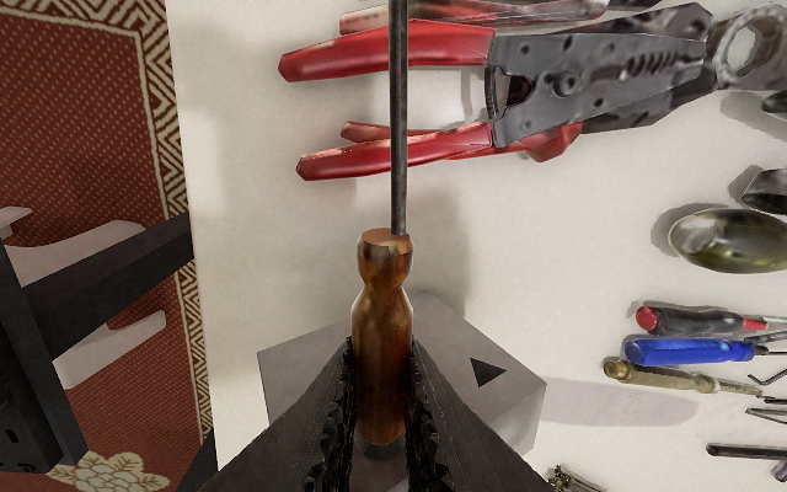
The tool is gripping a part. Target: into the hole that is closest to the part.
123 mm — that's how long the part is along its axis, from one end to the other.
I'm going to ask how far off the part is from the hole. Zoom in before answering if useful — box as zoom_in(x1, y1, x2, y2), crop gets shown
zoom_in(240, 200, 530, 490)
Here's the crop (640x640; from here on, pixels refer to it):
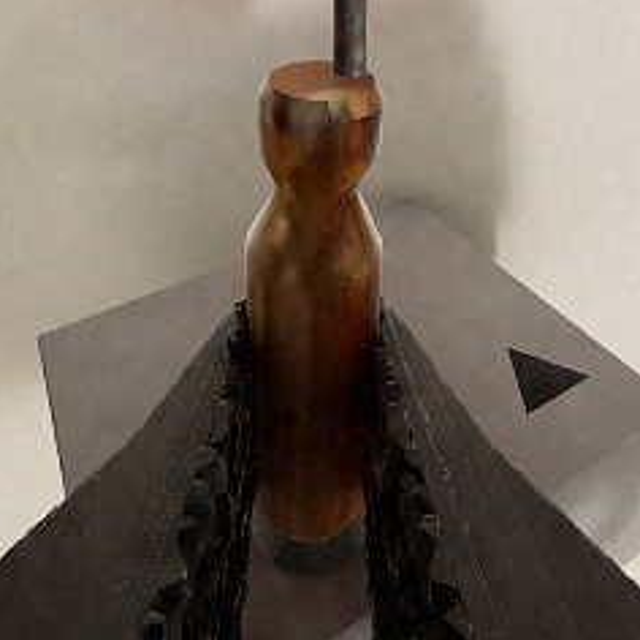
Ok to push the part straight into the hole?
No. Swing the part's rear end 5° to the left, pivoting on its leading end. Then push it straight in.
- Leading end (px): (309, 493)
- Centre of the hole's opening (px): (311, 511)
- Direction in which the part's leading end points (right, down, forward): [-0.03, 0.92, 0.40]
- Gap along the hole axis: 0.0047 m
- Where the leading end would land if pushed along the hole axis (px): (312, 513)
